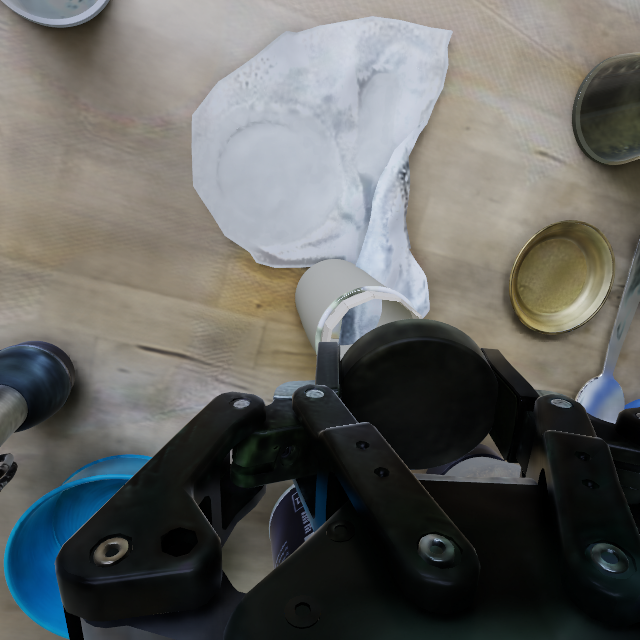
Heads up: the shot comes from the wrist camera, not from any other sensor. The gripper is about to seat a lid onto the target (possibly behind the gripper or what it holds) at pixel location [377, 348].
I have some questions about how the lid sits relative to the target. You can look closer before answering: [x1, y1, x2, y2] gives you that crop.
[280, 250, 540, 510]
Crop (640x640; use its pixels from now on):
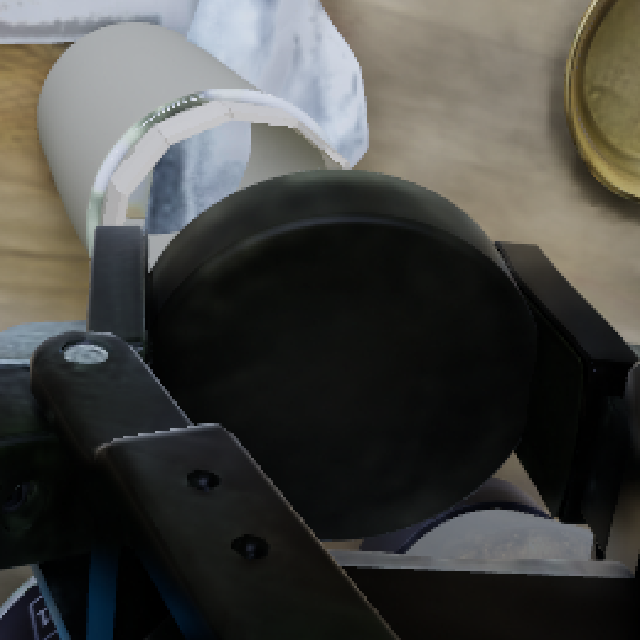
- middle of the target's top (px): (240, 241)
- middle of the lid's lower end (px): (321, 333)
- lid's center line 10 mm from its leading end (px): (334, 377)
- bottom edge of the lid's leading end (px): (307, 480)
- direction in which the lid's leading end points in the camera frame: [0.02, -0.44, 0.90]
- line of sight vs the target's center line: 25°
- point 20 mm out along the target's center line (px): (279, 282)
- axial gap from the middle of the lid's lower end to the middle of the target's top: 39.3 mm
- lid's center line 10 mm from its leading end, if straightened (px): (350, 364)
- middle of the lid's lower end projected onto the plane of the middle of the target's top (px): (237, 243)

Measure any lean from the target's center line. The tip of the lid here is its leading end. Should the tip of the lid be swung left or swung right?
It should be swung left.

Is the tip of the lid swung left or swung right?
It's swung right.

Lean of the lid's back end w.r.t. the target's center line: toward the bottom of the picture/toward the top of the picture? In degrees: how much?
11° down

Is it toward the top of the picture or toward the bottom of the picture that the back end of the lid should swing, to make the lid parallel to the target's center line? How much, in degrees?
11° up
